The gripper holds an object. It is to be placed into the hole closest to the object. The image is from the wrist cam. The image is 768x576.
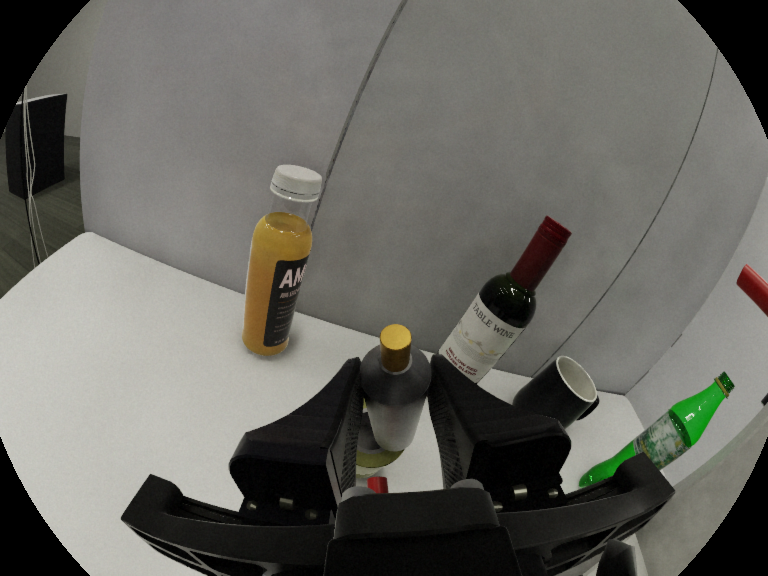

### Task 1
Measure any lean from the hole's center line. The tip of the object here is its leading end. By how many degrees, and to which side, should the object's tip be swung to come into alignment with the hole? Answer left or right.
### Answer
12 degrees, left

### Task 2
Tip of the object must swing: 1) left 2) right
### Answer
1

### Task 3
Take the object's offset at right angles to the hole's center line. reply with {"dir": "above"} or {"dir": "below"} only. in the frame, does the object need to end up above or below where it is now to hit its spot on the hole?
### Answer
{"dir": "above"}

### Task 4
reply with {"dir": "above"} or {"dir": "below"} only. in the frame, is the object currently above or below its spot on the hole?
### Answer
{"dir": "below"}

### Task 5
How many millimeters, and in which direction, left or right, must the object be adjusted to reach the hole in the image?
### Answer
15 mm, left

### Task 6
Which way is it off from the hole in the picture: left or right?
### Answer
Right

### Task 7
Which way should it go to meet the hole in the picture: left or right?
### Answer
Left
